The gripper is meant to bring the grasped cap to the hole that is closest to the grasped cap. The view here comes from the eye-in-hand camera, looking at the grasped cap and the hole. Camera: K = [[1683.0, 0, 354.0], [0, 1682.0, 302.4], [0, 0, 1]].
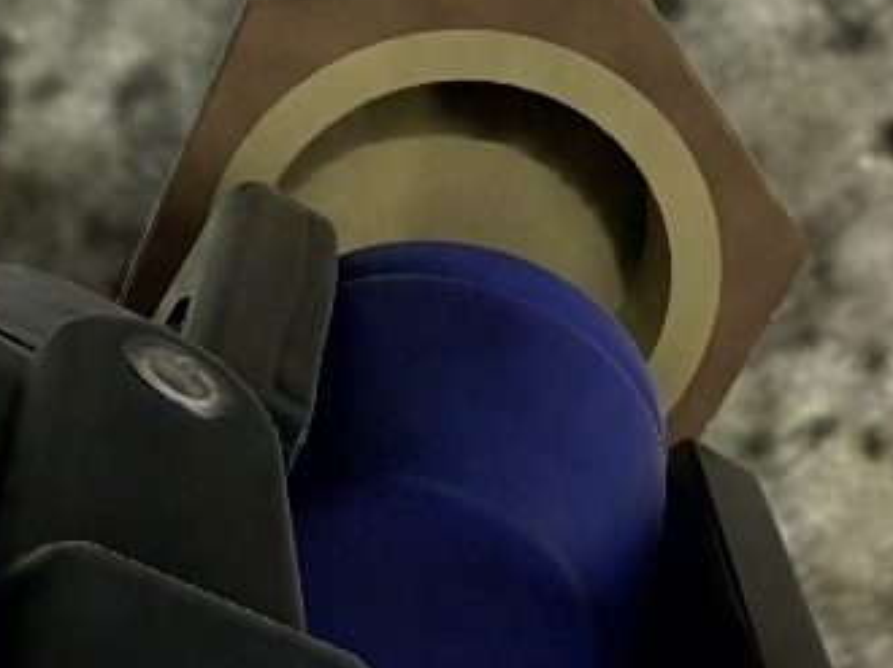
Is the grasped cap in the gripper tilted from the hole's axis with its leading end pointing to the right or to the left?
right
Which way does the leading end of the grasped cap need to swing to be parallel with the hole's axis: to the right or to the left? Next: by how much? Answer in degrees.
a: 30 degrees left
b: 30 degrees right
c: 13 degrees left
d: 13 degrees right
c
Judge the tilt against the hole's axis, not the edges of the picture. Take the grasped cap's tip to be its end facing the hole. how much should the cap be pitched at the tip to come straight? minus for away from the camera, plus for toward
-13°
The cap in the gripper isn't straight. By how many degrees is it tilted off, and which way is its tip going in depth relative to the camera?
13°, tip toward the camera
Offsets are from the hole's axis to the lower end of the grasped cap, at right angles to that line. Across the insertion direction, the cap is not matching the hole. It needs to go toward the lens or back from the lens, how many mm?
Toward the lens, 3.8 mm.
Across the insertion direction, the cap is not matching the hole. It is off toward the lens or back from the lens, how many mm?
Back from the lens, 3.8 mm.
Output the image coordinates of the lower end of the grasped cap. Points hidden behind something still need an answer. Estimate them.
(452, 403)
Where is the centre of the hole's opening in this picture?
(459, 285)
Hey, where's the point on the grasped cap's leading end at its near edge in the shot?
(427, 228)
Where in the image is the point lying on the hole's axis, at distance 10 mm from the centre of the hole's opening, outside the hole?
(464, 337)
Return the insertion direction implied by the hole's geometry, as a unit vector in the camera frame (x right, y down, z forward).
[0.02, -0.39, 0.92]
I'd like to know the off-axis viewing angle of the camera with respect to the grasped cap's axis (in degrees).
41
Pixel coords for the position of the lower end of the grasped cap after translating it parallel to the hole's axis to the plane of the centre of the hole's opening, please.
(447, 331)
